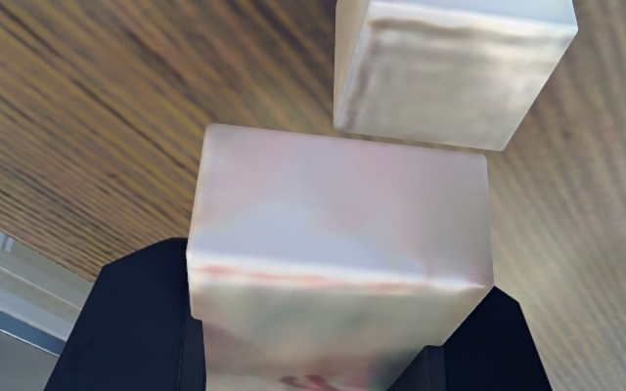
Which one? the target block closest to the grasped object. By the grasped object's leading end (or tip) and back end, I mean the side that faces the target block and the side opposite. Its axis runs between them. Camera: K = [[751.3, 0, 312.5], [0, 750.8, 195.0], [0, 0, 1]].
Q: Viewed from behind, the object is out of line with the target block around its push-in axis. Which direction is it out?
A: Counterclockwise
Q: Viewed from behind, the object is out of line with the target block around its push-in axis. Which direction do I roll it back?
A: Clockwise
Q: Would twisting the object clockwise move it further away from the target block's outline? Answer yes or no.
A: No
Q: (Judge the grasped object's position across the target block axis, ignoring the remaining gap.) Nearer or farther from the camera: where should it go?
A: nearer
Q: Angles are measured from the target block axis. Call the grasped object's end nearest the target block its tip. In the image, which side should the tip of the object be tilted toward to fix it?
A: Left
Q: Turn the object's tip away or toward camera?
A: away
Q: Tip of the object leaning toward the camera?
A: Yes
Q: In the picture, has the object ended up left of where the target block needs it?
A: Yes
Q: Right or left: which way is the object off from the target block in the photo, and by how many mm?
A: Left, 18 mm
